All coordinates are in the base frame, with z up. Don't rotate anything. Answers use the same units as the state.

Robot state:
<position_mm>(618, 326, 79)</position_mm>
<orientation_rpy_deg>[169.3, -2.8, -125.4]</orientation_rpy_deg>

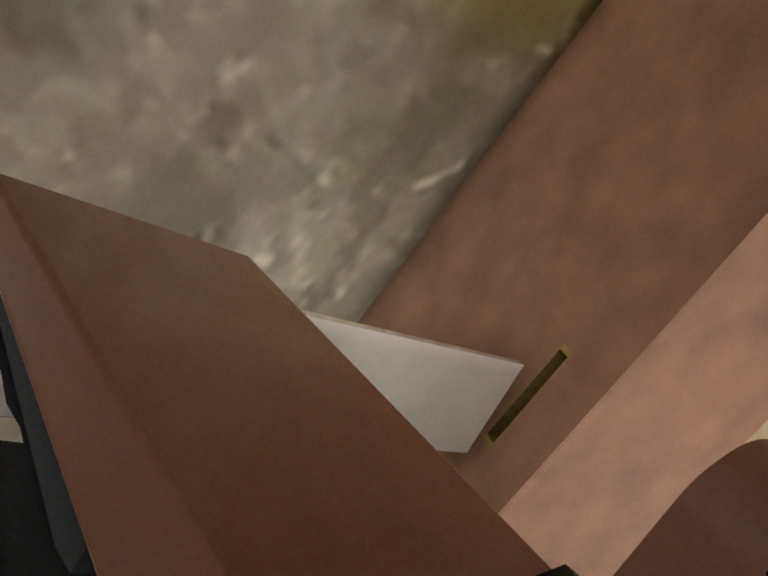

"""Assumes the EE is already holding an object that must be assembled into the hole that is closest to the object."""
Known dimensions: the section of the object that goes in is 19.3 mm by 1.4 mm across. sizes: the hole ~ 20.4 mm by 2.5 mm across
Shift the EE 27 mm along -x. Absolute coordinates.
(591, 326, 79)
